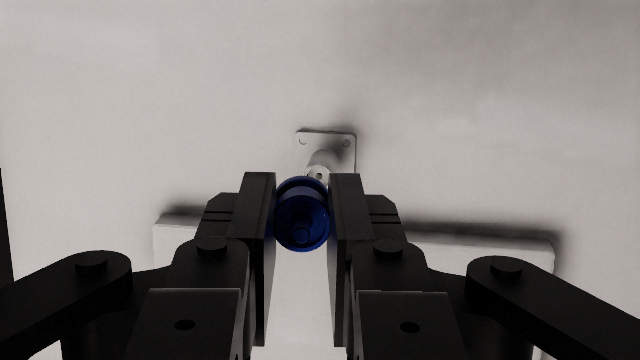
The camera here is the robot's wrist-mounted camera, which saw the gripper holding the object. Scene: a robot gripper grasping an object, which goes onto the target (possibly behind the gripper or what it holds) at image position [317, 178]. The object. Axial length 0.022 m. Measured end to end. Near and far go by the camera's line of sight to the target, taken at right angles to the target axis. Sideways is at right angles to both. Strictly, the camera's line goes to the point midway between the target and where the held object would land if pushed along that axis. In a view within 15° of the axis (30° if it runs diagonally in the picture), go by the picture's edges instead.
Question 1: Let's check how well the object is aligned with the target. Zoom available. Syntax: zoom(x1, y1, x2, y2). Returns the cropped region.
zoom(240, 100, 400, 260)
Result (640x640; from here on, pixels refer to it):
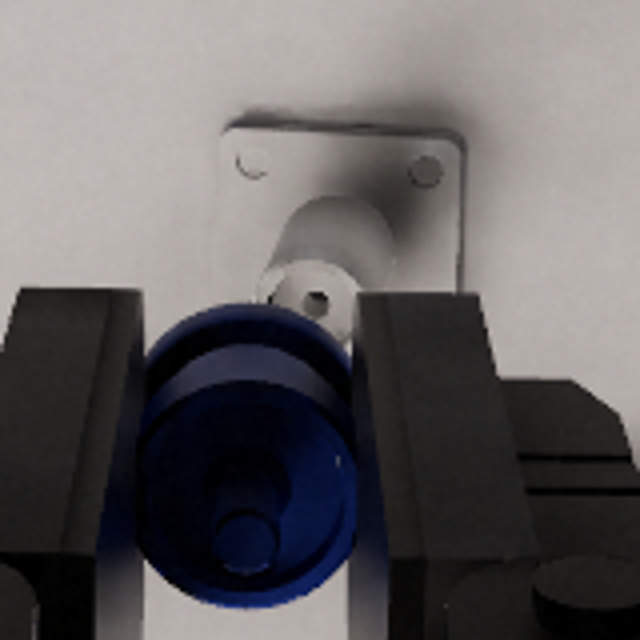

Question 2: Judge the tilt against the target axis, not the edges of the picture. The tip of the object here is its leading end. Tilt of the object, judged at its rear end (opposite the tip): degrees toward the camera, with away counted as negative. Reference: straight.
5°

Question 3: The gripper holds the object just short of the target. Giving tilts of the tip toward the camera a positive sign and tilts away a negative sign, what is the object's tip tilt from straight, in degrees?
-5°

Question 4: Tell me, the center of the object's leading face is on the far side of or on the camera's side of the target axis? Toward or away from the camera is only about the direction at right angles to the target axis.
Camera's side

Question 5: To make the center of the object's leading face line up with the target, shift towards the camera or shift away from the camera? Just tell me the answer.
Away

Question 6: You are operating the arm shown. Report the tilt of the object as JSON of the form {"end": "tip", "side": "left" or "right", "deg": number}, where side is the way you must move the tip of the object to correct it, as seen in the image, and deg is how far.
{"end": "tip", "side": "right", "deg": 6}

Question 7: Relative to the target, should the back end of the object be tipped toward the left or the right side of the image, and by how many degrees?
Toward the left side, 6 degrees

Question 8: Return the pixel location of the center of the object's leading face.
(247, 416)

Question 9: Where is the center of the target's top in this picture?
(311, 315)

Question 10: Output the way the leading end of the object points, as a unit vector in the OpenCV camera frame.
[-0.02, -0.27, 0.96]

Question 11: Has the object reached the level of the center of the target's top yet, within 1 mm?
No

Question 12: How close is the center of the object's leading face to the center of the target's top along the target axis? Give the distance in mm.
25.3 mm

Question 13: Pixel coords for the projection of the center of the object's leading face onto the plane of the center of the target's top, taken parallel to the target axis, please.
(302, 286)
